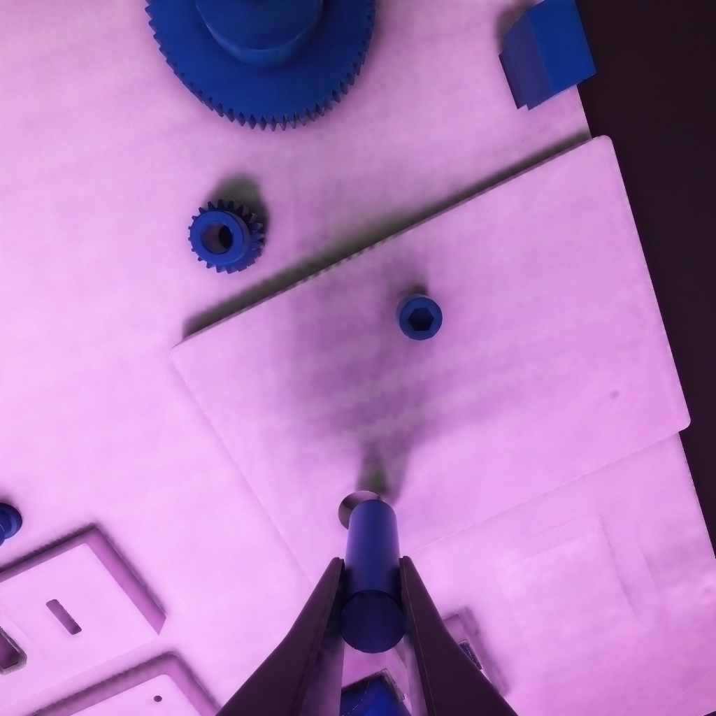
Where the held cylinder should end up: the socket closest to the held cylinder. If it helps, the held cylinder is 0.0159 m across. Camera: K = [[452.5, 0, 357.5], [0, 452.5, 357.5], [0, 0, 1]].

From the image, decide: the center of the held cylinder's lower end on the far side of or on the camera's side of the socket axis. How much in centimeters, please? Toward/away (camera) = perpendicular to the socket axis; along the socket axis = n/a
Camera's side, 0.23 cm
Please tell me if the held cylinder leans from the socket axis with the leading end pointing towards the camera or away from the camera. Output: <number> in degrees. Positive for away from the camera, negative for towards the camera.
10
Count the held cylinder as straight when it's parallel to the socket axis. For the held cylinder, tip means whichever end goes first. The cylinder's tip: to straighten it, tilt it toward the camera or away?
Toward, by 10°.
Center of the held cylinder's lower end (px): [373, 521]
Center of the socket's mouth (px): [362, 512]
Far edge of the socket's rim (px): [365, 532]
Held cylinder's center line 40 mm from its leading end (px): [372, 596]
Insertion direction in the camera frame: [-0.07, -0.26, 0.96]
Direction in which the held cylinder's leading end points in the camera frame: [0.04, -0.11, 0.99]
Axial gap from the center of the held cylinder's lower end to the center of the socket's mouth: 0.93 cm
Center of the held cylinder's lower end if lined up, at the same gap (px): [364, 528]
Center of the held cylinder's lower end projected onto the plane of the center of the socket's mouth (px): [370, 505]
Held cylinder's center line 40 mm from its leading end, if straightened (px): [389, 618]
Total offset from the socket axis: 0.40 cm
